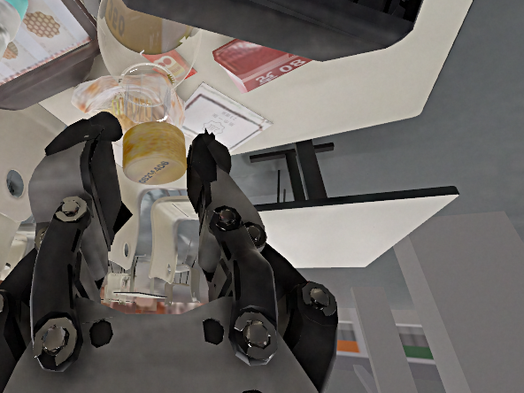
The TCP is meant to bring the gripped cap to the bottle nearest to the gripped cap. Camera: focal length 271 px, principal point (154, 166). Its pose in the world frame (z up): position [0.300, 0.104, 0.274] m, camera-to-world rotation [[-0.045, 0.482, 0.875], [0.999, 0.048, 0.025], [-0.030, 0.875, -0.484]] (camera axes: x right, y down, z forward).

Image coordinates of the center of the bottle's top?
(146, 110)

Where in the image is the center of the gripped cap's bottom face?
(153, 140)

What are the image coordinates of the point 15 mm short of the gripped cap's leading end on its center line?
(154, 168)

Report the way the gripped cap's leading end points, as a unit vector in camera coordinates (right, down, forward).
[-0.03, -0.87, 0.49]

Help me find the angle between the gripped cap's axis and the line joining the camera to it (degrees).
55°

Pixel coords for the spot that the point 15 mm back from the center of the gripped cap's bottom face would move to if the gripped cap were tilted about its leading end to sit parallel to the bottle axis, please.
(152, 168)

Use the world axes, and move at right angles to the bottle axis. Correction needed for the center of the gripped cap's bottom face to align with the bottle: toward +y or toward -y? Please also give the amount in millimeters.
-y, 4.2 mm

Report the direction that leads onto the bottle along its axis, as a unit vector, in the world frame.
[0.00, 0.00, -1.00]

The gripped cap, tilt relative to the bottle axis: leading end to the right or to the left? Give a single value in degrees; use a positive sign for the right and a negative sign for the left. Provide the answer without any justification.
-3

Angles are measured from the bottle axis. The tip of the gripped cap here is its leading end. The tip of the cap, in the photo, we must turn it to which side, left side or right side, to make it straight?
right

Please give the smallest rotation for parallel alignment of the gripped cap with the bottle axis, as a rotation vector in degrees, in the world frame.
[3, 1, 0]

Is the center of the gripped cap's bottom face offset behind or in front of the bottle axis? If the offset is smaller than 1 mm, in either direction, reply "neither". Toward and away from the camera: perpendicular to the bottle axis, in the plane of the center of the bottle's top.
Behind
